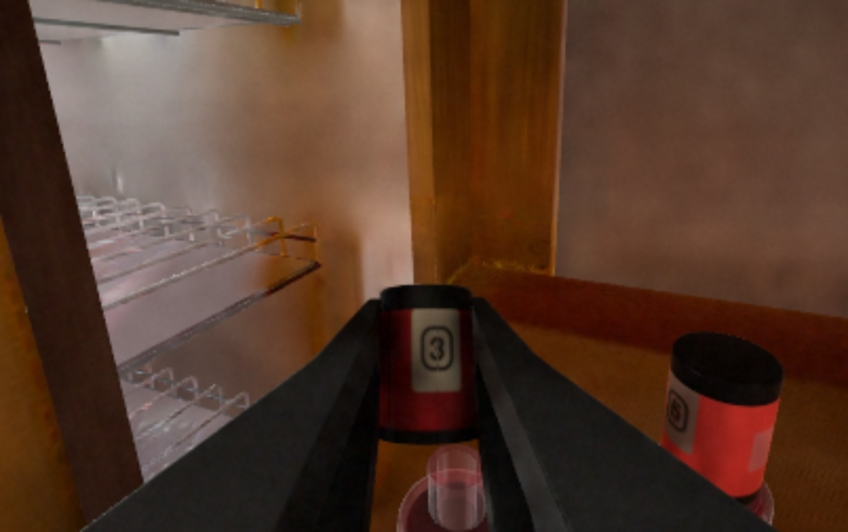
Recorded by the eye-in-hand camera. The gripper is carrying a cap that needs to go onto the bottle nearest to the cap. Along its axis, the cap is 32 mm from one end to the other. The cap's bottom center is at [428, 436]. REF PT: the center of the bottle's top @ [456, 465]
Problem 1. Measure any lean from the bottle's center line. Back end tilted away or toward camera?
away
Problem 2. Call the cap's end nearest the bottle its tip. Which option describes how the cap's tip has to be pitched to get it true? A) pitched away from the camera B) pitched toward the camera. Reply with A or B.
A
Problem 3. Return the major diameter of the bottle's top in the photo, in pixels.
59 px
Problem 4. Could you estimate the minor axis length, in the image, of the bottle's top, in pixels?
45 px
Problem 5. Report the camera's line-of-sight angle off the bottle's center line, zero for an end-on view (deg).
47 deg
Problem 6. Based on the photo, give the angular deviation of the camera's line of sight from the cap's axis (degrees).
82 deg
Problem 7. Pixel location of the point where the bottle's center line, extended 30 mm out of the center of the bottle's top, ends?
[455, 346]
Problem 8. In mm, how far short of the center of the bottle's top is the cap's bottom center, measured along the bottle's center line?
8.1 mm
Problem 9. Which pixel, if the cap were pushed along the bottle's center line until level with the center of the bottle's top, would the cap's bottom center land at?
[429, 466]
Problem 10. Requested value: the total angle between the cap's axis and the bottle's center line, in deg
33 deg
